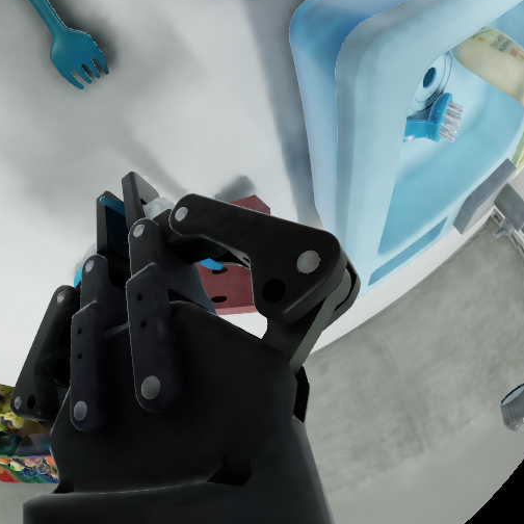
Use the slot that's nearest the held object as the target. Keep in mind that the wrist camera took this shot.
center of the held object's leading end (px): [219, 268]
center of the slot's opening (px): [219, 270]
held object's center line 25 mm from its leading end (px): [200, 256]
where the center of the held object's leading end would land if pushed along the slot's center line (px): [226, 271]
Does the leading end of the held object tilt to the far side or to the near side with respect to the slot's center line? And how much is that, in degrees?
4° to the far side
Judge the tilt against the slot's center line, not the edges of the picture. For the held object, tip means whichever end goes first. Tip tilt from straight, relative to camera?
4° away from the camera.
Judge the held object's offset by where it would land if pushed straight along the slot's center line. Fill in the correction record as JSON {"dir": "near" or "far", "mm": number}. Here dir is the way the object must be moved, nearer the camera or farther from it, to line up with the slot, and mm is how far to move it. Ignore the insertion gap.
{"dir": "far", "mm": 5.7}
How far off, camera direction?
5.7 mm too close to the camera.
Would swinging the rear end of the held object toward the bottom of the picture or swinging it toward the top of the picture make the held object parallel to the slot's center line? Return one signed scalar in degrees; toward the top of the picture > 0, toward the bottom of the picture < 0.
-4
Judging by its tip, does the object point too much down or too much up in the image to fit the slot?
down
